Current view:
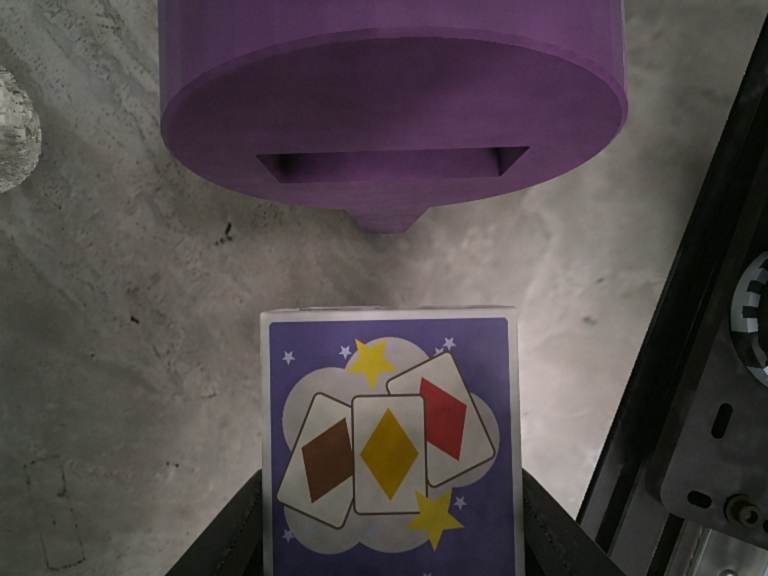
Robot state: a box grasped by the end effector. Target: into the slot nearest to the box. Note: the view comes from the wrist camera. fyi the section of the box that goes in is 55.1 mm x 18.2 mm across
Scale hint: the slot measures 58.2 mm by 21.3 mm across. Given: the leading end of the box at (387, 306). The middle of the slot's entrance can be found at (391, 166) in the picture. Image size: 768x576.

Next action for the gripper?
Move the box 2 mm to the right. Then slide it straight in.
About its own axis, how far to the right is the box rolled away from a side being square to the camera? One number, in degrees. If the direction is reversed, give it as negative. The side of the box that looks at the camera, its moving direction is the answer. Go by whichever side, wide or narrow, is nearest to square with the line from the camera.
1
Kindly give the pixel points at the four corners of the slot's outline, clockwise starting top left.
(254, 154), (531, 146), (500, 176), (280, 183)
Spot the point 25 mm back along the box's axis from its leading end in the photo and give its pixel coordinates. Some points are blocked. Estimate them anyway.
(390, 413)
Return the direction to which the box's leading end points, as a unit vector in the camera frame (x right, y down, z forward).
[-0.02, -1.00, 0.02]
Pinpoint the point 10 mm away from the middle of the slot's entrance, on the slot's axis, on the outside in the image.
(393, 208)
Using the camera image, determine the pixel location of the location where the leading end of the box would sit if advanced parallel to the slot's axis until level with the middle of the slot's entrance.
(383, 166)
